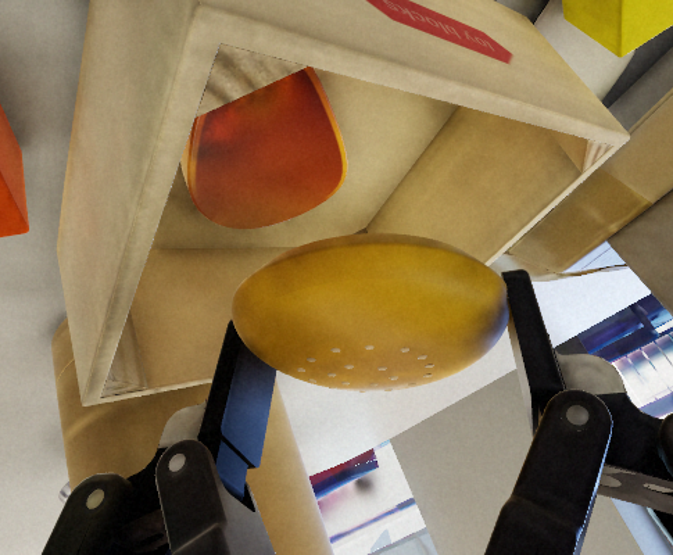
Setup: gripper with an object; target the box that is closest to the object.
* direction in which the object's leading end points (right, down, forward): [-0.05, -0.85, 0.52]
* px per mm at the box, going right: 3.3
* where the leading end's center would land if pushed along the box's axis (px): [352, 263]
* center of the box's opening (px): [355, 272]
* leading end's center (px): [370, 302]
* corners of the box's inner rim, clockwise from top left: [219, 33], [612, 146], [396, 344], [99, 398]
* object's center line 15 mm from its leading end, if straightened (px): [393, 349]
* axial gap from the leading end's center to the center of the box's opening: 14 mm
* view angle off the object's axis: 62 deg

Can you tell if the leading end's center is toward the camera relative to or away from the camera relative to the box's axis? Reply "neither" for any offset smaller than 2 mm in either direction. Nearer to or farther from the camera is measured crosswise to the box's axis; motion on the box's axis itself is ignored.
toward

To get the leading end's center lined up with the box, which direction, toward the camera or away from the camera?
away

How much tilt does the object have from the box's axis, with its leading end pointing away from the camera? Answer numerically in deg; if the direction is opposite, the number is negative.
8

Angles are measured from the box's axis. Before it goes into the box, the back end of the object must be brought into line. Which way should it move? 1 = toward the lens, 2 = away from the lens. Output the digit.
2
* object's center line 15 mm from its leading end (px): [373, 352]

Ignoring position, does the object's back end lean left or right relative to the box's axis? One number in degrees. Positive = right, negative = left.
-20
